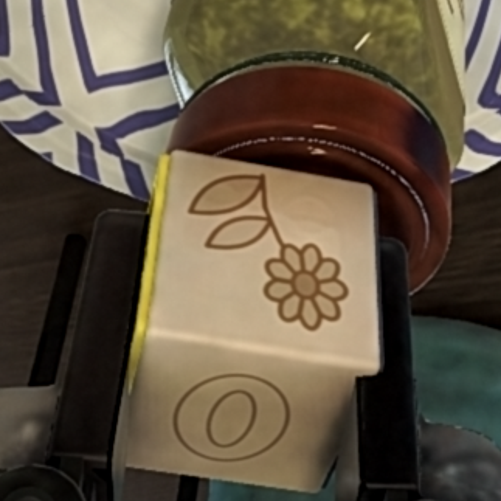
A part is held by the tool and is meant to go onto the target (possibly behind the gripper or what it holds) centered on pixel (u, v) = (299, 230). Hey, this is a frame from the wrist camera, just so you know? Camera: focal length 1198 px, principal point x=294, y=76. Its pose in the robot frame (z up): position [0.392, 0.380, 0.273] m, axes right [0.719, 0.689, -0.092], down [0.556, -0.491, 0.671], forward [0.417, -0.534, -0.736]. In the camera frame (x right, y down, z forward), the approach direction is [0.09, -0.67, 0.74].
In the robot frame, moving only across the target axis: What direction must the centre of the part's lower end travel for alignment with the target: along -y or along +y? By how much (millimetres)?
+y, 2 mm
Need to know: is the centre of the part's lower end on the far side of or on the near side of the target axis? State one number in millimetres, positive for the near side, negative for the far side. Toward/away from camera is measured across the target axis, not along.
3
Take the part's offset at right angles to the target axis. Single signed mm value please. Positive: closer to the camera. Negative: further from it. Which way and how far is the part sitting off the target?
3
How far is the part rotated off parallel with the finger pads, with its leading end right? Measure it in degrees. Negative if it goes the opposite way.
0
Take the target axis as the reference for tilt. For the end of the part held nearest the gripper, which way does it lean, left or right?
right
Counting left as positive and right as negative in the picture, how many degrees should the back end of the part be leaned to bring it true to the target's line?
4°
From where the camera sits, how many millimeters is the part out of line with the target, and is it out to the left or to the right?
7 mm, to the left
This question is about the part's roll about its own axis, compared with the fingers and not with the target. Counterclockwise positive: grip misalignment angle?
-7°
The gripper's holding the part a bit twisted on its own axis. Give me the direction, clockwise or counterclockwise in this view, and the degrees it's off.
Clockwise, 7°
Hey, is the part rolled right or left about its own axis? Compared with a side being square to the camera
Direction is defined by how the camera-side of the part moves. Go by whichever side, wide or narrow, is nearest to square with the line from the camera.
Right
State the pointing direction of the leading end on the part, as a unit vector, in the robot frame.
[-0.04, -0.06, -1.00]
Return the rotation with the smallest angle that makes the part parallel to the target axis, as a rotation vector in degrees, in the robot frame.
[4, -2, 0]
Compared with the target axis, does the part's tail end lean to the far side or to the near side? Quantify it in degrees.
Near side, 1°
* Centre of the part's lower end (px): x=248, y=234
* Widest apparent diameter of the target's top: 300 px
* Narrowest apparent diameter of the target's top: 194 px
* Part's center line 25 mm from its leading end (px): x=238, y=385
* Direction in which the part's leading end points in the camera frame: [0.02, -0.66, 0.75]
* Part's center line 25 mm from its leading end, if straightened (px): x=224, y=386
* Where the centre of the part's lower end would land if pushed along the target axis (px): x=251, y=211
